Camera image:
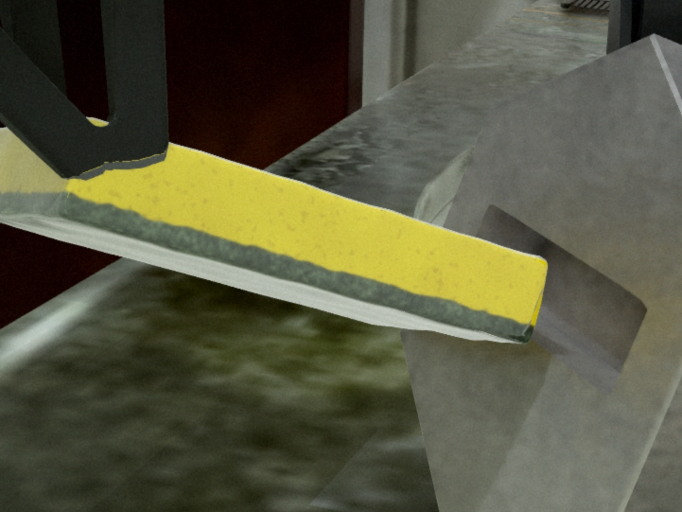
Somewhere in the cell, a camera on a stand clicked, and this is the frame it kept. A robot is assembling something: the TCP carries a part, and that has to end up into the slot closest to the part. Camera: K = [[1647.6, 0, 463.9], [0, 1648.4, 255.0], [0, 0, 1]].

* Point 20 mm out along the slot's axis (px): (470, 270)
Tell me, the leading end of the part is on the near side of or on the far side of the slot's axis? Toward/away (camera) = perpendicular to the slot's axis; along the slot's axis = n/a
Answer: Far side
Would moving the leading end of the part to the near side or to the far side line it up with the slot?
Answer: Near side
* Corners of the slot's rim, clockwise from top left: (489, 201), (650, 303), (610, 398), (456, 282)
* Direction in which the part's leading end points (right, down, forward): [0.82, 0.25, 0.52]
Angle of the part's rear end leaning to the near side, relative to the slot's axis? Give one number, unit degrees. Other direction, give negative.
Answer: 0
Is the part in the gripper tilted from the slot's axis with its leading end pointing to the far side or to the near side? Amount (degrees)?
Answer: 0°
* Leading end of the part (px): (458, 295)
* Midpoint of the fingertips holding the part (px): (87, 199)
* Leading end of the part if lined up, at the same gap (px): (520, 285)
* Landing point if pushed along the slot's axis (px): (482, 302)
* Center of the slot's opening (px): (545, 292)
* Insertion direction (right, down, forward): [0.82, 0.24, 0.52]
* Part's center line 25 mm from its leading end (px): (366, 269)
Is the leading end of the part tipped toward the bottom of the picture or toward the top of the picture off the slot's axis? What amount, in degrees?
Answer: 0°
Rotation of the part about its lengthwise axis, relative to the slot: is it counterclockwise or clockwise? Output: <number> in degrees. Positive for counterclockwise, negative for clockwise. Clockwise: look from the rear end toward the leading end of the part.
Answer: 17
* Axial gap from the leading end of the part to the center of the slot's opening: 6.7 mm
